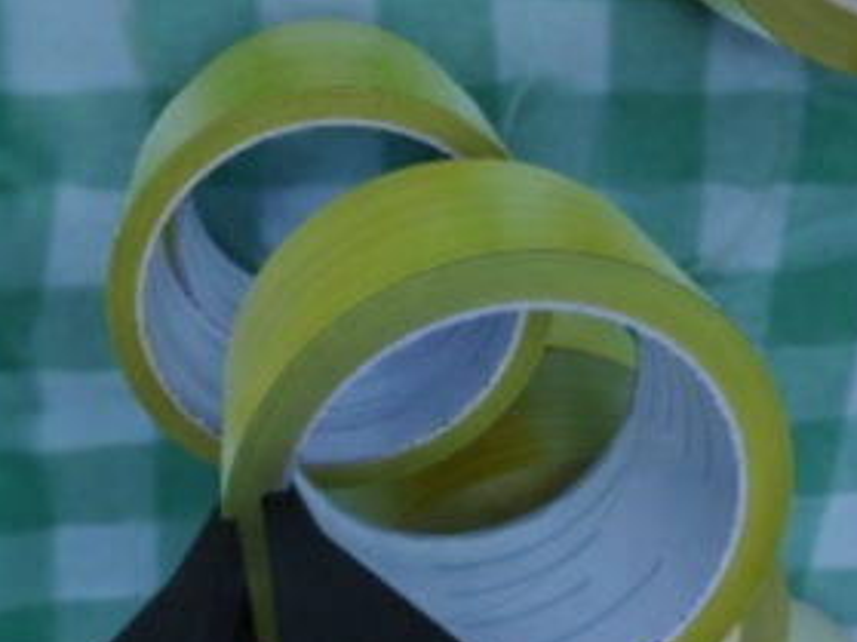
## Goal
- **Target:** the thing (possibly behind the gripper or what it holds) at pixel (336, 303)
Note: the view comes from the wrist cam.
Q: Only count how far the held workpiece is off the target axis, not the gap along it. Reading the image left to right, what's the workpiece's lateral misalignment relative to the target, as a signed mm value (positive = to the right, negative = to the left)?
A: +20 mm

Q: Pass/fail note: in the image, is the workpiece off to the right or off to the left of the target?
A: Off to the right

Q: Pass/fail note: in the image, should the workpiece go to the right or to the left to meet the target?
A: To the left

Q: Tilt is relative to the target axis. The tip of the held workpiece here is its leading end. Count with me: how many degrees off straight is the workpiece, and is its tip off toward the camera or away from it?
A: 3 degrees, away from the camera.

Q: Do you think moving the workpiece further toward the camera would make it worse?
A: No

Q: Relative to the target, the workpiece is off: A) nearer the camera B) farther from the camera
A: B
